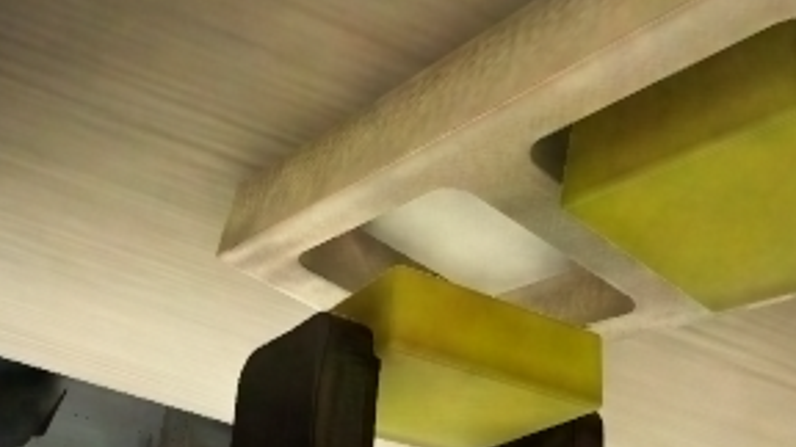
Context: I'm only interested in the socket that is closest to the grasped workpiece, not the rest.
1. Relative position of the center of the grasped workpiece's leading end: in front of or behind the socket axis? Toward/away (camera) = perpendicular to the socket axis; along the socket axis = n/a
in front
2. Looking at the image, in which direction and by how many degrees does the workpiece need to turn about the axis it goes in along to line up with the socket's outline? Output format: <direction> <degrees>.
clockwise 6
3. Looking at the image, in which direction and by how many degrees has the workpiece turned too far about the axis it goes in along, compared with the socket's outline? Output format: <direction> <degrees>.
counterclockwise 6
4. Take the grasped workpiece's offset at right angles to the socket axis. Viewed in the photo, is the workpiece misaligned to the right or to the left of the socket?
Left
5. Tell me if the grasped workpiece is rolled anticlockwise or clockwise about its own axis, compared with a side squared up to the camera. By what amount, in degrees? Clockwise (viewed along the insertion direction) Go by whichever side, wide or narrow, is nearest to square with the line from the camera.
33 degrees clockwise
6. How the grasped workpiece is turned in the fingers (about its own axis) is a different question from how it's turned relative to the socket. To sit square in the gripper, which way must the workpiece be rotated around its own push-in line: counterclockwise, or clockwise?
It must be rotated clockwise, by 5 degrees.
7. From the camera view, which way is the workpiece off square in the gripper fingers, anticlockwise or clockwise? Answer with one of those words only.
anticlockwise
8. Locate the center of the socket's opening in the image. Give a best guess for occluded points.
(463, 283)
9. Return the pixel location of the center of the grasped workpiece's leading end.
(436, 336)
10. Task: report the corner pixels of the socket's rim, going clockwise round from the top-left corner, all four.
(287, 259), (451, 181), (647, 309), (472, 356)
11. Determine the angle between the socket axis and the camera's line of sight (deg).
63
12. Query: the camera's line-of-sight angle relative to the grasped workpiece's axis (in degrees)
67
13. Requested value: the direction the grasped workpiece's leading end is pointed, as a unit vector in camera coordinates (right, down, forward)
[0.04, -0.92, 0.38]
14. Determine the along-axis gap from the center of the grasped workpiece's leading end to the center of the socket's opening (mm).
14.5
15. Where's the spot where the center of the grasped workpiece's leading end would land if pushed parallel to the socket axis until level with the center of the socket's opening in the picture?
(455, 244)
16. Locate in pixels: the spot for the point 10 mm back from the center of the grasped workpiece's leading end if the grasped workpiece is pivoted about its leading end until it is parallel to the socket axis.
(422, 404)
